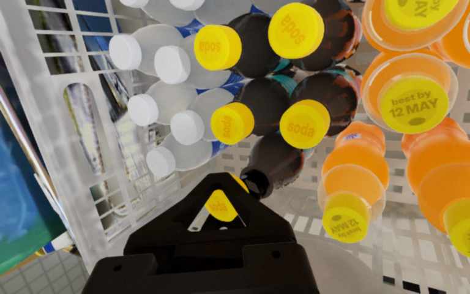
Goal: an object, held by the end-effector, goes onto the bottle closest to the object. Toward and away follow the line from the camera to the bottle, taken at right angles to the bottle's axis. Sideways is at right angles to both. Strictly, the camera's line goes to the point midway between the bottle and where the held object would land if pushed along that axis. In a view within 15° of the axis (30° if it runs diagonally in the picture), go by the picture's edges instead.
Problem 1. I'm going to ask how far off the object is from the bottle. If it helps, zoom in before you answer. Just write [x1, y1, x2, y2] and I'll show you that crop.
[170, 140, 270, 240]
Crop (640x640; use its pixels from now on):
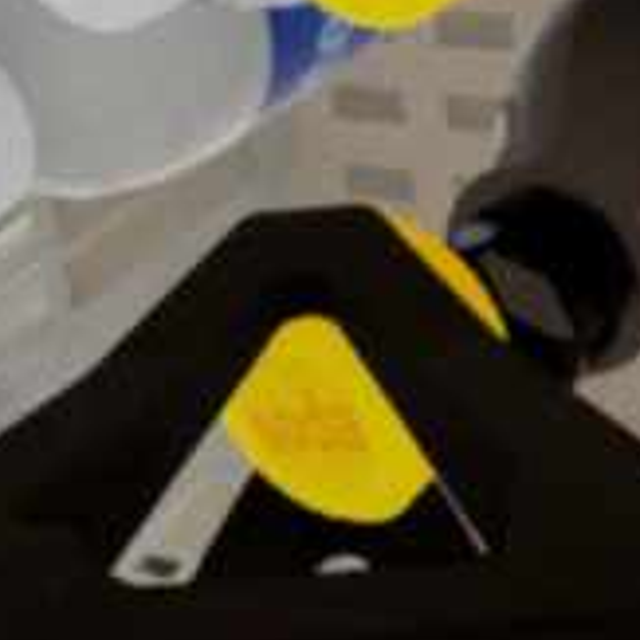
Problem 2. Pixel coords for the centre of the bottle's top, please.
(500, 327)
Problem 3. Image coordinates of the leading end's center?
(403, 317)
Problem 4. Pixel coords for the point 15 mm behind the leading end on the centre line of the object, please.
(323, 398)
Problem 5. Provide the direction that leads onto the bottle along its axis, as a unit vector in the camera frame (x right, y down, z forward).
[0.47, -0.34, 0.81]
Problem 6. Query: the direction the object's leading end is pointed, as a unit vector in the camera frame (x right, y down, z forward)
[0.55, -0.44, 0.71]
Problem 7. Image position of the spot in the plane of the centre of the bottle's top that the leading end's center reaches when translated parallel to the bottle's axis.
(460, 260)
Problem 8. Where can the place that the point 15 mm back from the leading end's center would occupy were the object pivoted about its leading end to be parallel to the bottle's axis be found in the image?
(333, 386)
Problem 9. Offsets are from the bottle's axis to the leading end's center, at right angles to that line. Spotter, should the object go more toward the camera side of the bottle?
No
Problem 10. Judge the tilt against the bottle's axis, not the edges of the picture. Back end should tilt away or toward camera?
toward
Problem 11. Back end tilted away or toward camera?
away
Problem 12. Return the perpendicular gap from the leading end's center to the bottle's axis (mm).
9.4 mm
